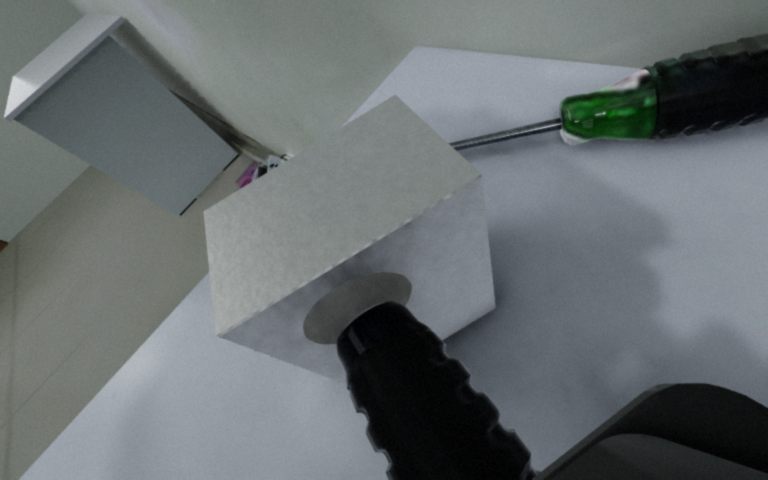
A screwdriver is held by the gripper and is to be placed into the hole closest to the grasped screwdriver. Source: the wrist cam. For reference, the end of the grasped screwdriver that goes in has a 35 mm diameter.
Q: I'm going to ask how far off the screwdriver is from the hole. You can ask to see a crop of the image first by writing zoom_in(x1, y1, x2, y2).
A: zoom_in(230, 160, 550, 480)
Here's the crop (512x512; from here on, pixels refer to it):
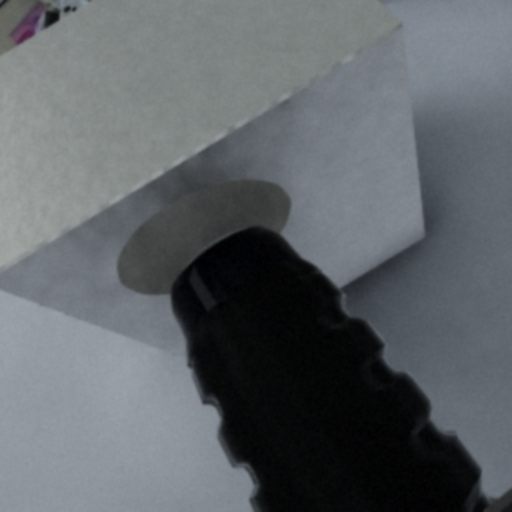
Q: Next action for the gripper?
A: Swing the screwdriver's rear end 8° left and 7° closer to the camera, pivoting on its leading end. Shift the screwdriver 0.0035 m closer to the camera. Then guide it straight in.
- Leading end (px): (215, 253)
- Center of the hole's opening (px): (208, 241)
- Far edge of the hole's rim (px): (224, 277)
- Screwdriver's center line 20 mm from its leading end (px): (268, 335)
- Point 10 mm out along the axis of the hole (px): (227, 282)
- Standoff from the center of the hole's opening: 0.0013 m
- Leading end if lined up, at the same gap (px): (211, 246)
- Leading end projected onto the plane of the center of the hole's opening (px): (213, 248)
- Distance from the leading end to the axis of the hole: 0.0035 m
